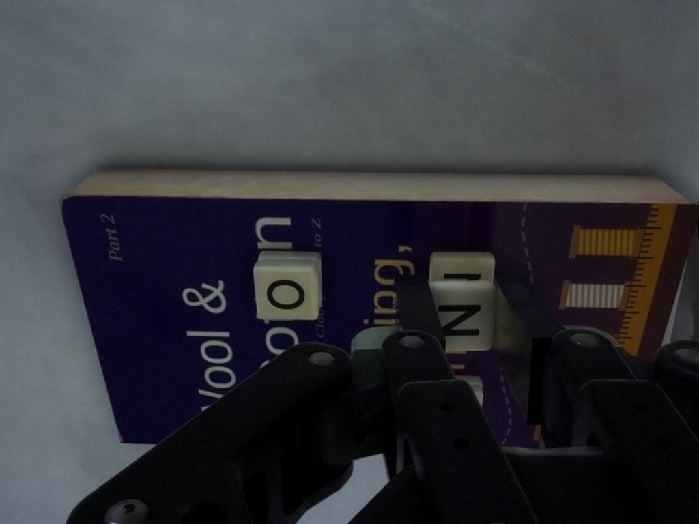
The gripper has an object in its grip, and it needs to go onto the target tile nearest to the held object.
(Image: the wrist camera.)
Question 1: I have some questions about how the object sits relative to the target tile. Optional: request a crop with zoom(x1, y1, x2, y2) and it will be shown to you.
zoom(380, 210, 580, 410)
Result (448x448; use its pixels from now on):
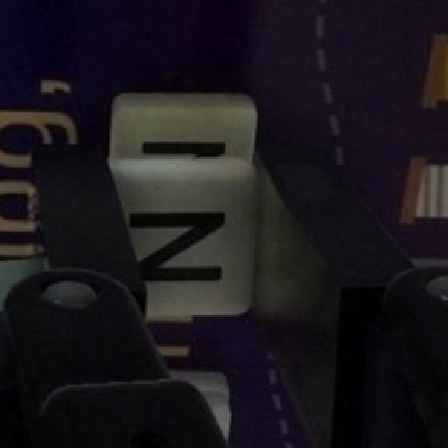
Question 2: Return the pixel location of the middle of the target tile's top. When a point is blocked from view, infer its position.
[181, 169]
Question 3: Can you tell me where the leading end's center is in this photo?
[170, 230]
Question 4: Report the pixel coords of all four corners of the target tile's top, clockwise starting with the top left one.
[114, 107], [260, 108], [246, 229], [107, 227]
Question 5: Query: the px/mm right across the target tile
7.4
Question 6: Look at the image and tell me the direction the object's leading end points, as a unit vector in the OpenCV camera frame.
[0.00, -0.35, 0.94]
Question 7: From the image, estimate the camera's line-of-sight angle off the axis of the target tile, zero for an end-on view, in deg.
32.6°
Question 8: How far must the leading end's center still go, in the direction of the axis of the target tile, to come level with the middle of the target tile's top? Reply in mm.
23 mm
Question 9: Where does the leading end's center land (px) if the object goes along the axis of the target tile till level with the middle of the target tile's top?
[153, 135]
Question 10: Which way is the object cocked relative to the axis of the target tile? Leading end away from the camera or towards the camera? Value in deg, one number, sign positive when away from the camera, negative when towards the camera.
8.8
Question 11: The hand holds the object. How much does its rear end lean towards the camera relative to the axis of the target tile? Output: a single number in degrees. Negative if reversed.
8.8
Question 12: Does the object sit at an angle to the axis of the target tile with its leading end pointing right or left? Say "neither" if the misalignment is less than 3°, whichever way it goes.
left
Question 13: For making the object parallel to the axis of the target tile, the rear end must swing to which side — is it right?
no
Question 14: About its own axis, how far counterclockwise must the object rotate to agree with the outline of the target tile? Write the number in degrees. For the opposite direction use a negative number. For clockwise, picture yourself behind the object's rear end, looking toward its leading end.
-0.5
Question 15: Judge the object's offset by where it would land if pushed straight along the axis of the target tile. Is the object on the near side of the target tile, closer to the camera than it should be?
Yes
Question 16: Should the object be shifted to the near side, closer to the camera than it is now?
No
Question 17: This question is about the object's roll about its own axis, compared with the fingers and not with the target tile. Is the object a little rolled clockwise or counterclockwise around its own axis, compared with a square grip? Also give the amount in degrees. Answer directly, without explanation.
counterclockwise, 0.8°
